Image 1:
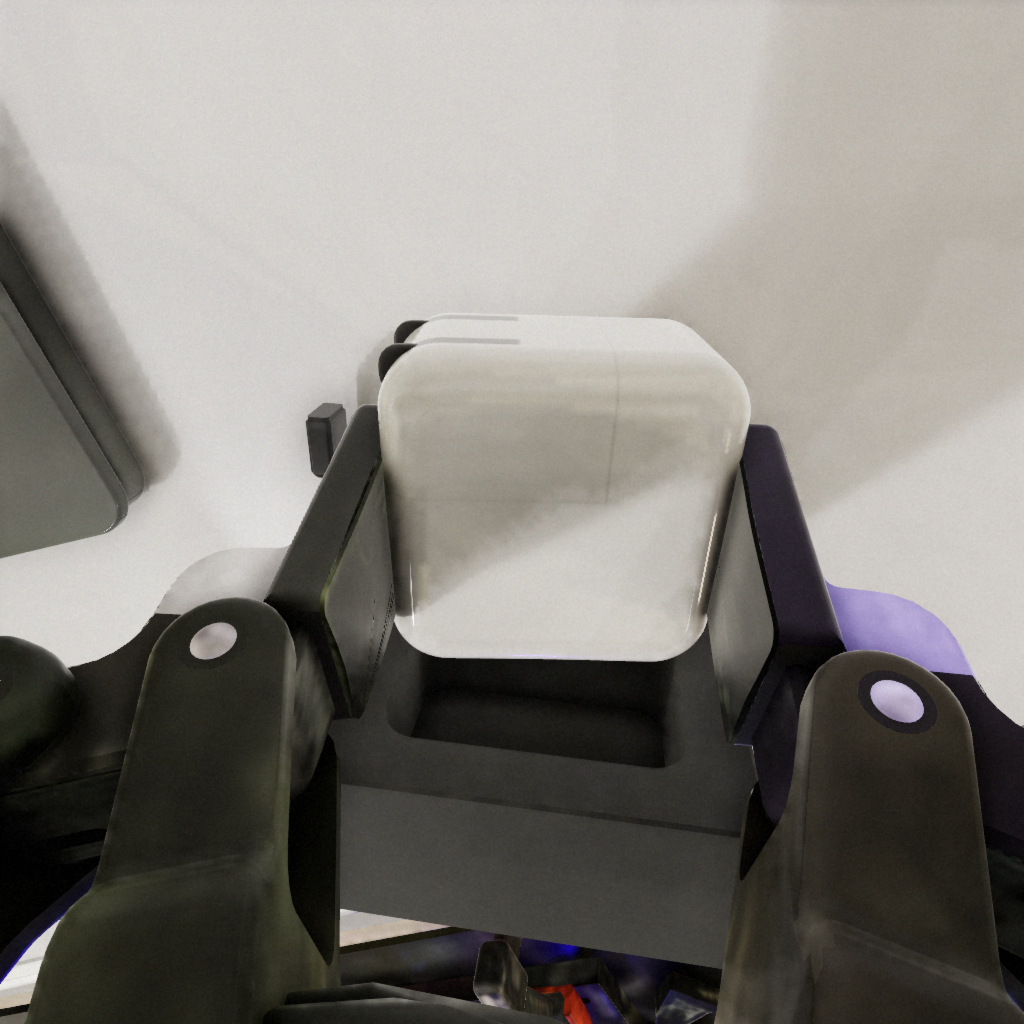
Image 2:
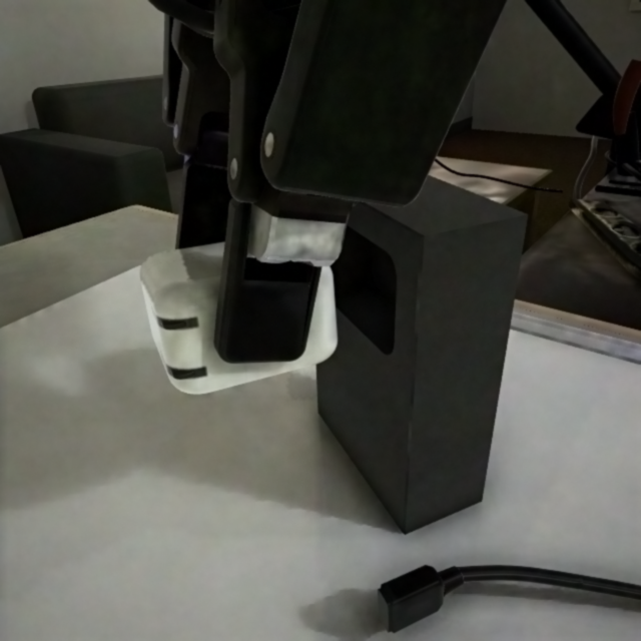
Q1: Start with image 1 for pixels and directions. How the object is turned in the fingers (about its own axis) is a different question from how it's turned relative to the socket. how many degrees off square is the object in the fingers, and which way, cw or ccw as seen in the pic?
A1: 6° ccw
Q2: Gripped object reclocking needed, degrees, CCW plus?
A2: -6°
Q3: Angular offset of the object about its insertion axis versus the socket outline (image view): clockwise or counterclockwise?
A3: counterclockwise
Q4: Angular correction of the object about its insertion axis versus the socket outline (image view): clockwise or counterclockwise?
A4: clockwise
